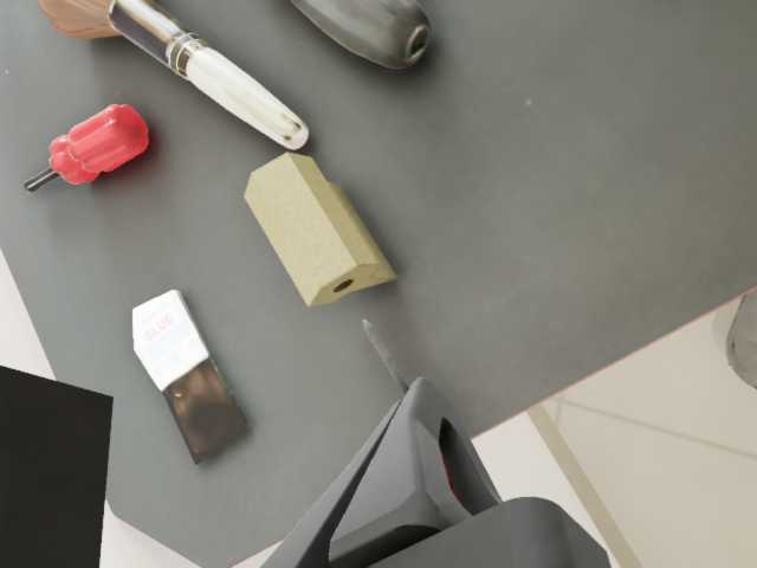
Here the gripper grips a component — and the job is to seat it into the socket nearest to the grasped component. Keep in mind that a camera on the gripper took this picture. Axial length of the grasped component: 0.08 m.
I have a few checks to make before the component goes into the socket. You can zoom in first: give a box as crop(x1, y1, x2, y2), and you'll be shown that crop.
crop(240, 230, 440, 430)
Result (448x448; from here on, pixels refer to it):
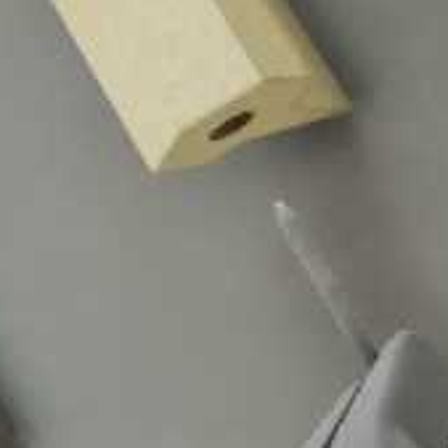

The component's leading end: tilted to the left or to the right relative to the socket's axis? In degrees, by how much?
0°

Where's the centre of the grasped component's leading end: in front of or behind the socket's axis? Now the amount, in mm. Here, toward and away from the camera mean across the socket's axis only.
8.9 mm in front

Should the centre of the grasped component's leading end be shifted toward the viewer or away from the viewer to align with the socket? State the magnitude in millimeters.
8.9 mm away
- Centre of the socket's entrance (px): (232, 126)
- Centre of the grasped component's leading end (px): (276, 201)
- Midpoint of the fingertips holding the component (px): (411, 385)
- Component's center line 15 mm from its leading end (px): (334, 297)
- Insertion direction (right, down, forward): [-0.51, -0.83, 0.22]
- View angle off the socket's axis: 76°
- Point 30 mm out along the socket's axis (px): (340, 305)
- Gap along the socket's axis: 14.5 mm
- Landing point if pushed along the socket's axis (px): (222, 112)
